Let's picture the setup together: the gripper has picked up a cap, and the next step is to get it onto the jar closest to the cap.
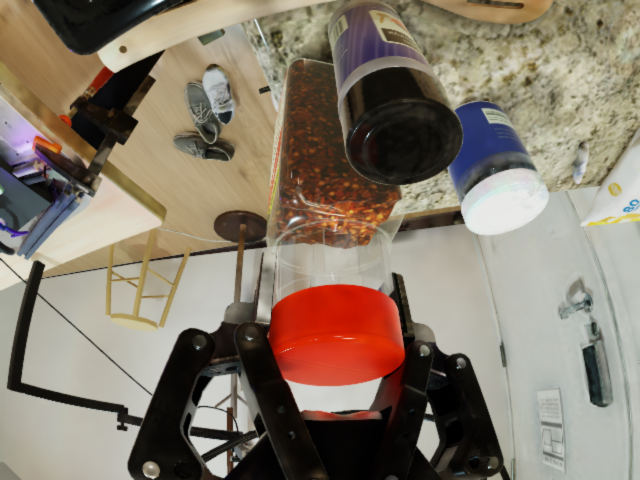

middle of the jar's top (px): (334, 295)
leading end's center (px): (334, 320)
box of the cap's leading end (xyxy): [269, 283, 397, 346]
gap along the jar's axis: 9.0 mm
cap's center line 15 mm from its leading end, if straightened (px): (335, 354)
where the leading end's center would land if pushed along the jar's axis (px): (333, 301)
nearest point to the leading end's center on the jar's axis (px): (335, 316)

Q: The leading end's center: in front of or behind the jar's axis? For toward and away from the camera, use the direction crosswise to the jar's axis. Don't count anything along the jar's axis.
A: behind

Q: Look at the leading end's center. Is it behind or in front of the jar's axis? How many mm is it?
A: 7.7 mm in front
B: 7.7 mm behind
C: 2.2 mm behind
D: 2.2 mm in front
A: B

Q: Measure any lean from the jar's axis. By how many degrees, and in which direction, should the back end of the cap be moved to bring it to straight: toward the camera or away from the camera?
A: 15°, away from the camera

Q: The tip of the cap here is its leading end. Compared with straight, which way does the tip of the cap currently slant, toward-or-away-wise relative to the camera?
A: Away from the camera
